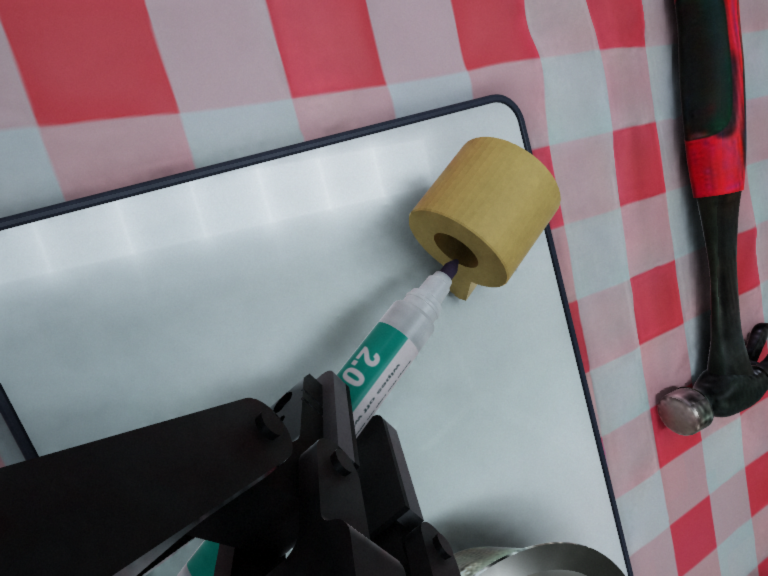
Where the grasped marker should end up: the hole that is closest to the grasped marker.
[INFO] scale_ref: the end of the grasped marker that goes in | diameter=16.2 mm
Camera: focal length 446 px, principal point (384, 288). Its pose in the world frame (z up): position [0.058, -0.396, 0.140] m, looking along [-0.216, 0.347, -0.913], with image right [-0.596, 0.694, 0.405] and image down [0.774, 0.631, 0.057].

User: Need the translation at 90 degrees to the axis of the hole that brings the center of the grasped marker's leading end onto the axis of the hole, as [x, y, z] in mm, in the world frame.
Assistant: [0.0, -2.2, -0.8]
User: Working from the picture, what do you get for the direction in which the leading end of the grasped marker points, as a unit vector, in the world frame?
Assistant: [-0.99, 0.08, -0.13]
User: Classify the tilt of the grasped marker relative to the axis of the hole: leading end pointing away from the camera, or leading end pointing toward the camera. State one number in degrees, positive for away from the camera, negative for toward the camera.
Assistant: +9
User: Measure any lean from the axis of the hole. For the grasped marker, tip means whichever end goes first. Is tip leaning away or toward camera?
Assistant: away
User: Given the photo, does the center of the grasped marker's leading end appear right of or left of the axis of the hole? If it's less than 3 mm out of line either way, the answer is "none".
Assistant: none
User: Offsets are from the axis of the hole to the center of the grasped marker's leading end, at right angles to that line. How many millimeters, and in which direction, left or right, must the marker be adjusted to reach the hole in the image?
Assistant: 2.4 mm, left
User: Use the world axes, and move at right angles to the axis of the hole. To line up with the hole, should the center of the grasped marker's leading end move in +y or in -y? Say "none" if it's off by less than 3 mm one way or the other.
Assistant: none
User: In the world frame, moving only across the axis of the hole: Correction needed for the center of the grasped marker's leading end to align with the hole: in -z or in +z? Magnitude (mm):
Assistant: -z, 0.8 mm
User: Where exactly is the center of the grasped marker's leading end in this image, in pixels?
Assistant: (457, 260)
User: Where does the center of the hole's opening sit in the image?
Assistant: (455, 250)
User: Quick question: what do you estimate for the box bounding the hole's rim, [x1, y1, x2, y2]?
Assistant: [433, 232, 478, 267]
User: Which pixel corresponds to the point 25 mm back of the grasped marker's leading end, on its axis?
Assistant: (416, 313)
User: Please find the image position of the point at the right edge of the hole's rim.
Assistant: (477, 266)
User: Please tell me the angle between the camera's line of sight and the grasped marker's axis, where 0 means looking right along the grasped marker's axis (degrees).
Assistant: 60°
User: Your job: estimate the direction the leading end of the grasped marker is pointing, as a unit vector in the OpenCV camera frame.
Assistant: [0.59, -0.72, 0.36]
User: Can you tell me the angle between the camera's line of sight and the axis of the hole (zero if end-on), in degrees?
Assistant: 68°
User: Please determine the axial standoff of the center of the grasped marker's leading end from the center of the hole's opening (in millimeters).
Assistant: 2.4 mm
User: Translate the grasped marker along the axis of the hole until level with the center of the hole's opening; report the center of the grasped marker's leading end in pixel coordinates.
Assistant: (461, 254)
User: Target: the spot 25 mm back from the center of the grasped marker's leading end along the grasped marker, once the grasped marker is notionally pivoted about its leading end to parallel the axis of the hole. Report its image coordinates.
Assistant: (415, 316)
